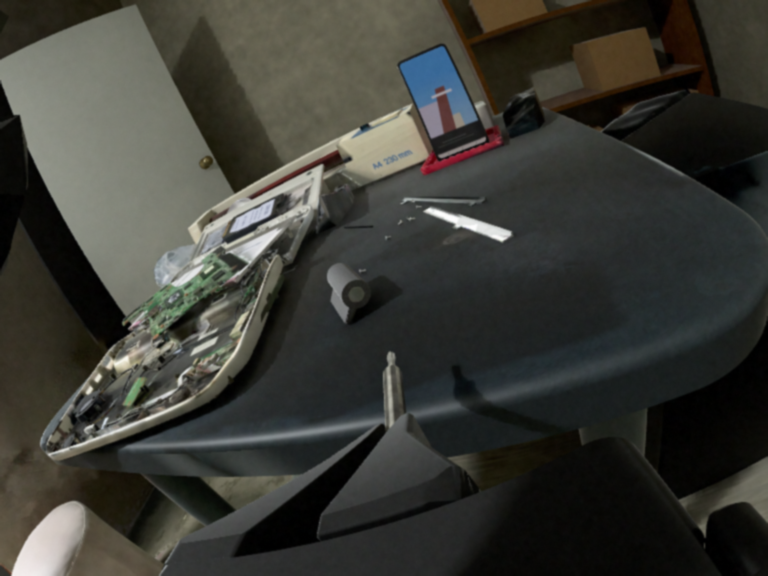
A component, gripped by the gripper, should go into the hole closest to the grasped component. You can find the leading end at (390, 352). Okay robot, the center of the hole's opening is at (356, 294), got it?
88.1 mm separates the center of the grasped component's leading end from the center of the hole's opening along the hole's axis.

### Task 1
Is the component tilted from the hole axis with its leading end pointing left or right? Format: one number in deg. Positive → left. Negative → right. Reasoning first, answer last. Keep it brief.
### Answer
Leading end at (390, 352)
30 mm back along its center line: (394, 397)
If it were straight, that would be at (419, 388)
The difference has a component of 24.2 px left
At about 2.74 px/mm, that's 24.2 / 2.74 = 8.8 mm
Its rear end leans asin(8.8 / 30) = 17° that way, so its leading end points right
=> -17

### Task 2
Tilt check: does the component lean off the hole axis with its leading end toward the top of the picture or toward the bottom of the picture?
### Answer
Up

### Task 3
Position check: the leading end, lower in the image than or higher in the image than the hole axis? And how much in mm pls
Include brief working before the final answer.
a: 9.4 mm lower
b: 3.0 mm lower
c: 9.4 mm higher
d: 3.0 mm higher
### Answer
Leading end at (390, 352), hole at (356, 294)
Gap along the axis ≈ 88.1 mm
Pushed straight in, it lands at (341, 291)
Its miss has a component of 4.6 px toward the top of the picture
Scale that way ≈ 1.55 px/mm
Offset = 4.6 / 1.55 = 3.0 mm
=> d
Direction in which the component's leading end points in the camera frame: [-0.03, -0.38, 0.93]
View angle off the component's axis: 32°
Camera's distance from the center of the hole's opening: 24.4 cm
